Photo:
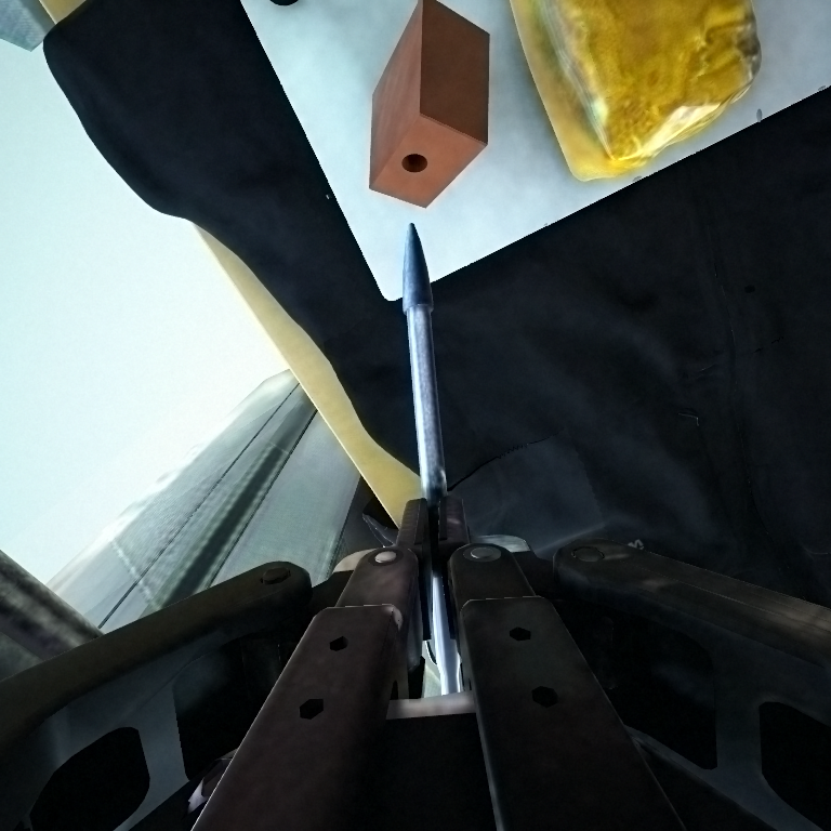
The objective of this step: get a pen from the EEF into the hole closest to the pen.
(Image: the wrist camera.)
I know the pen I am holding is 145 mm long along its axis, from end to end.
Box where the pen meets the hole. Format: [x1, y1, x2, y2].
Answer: [250, 120, 500, 370]
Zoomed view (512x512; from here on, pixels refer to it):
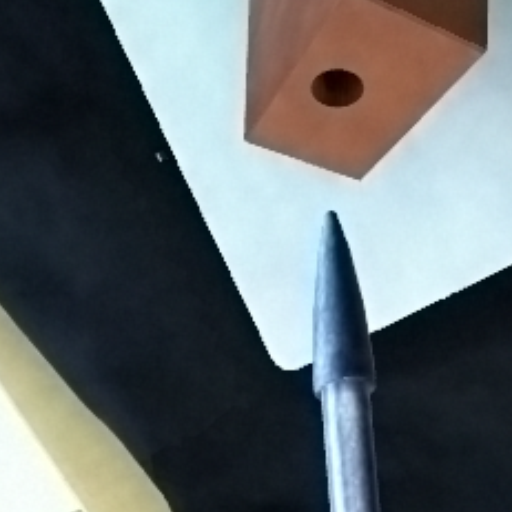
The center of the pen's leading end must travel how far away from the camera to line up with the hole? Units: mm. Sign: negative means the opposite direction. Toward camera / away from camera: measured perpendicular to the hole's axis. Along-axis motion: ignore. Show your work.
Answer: Leading end at [330, 214], hole at [337, 88]
Gap along the axis ≈ 25.0 mm
Pushed straight in, it lands at [335, 65]
Its miss has a component of 23.7 px nearer to the camera
Scale that way ≈ 4.31 px/mm
Offset = 23.7 / 4.31 = 5.5 mm
Answer: 5.5
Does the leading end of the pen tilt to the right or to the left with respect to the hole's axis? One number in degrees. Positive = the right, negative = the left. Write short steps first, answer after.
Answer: Leading end at [330, 214]
30 mm back along its center line: [345, 393]
If it were straight, that would be at [324, 398]
The difference has a component of 20.4 px to the right
At about 6.41 px/mm, that's 20.4 / 6.41 = 3.2 mm
Its rear end leans asin(3.2 / 30) = 6° that way, so its leading end points to the left
Answer: -6
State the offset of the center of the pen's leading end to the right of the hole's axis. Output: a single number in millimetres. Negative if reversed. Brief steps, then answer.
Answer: Leading end at [330, 214], hole at [337, 88]
Gap along the axis ≈ 25.0 mm
Pushed straight in, it lands at [335, 65]
Its miss has a component of 2.9 px to the left
Scale that way ≈ 6.06 px/mm
Offset = 2.9 / 6.06 = 0.5 mm
Answer: -0.5
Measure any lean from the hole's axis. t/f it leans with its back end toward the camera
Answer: true
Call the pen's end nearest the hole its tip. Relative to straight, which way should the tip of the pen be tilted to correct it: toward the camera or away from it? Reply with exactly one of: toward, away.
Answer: toward
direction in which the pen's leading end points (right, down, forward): [-0.08, -0.99, 0.14]
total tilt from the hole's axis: 7 degrees
